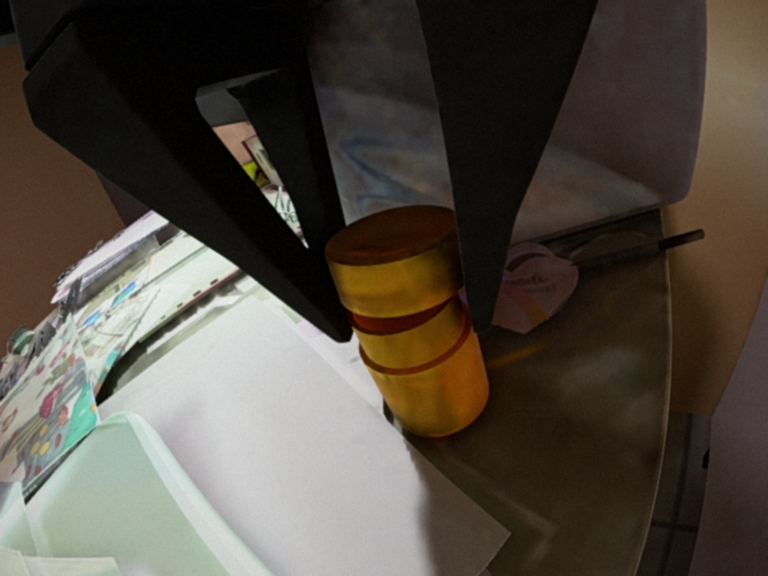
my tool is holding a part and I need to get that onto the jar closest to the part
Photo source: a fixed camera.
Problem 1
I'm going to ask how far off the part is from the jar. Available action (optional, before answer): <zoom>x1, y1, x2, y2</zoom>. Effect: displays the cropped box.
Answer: <zoom>300, 140, 560, 400</zoom>
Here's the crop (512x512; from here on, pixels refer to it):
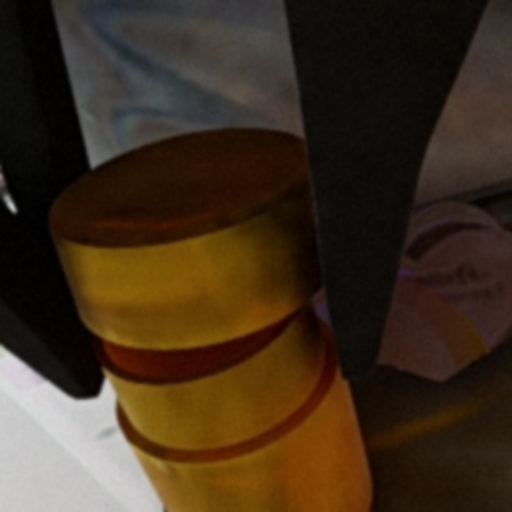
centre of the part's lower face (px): (203, 269)
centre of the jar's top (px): (196, 306)
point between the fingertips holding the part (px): (222, 354)
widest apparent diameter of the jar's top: 225 px
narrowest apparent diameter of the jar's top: 125 px
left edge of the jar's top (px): (92, 347)
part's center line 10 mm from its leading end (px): (182, 186)
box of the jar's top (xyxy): [92, 242, 305, 384]
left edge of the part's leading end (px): (77, 306)
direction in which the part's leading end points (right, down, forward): [0.24, 0.84, 0.49]
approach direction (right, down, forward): [0.34, 0.78, 0.52]
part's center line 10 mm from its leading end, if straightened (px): (173, 190)
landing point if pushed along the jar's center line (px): (213, 293)
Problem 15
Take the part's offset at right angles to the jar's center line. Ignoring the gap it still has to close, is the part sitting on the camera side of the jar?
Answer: No
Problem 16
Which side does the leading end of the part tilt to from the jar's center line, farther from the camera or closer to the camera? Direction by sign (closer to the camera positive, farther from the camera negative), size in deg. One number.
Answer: 2
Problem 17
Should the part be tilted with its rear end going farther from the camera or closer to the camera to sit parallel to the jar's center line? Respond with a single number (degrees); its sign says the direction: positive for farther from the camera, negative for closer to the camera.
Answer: -2
